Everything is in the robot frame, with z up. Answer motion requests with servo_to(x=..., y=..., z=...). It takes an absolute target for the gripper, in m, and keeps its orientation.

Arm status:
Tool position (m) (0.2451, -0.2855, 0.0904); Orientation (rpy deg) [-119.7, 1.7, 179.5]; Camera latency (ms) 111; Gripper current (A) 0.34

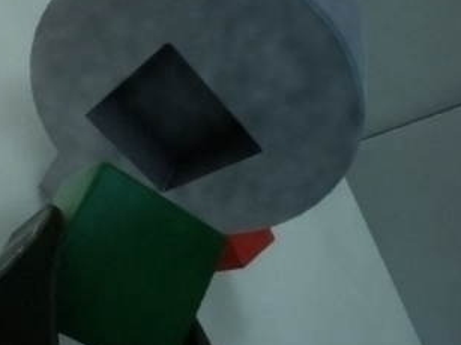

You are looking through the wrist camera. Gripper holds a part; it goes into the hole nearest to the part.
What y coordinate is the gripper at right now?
-0.2855
